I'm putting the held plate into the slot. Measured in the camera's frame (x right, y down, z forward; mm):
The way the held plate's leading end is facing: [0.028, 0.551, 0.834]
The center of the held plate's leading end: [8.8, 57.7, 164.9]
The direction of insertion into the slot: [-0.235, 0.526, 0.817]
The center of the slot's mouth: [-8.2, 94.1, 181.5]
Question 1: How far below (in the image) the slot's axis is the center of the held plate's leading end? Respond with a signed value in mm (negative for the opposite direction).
-22
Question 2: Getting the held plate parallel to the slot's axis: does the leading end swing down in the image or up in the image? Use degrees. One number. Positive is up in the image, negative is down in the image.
1
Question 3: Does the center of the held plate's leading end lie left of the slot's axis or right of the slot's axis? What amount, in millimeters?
right, 9 mm
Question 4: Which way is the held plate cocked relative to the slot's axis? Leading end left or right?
right
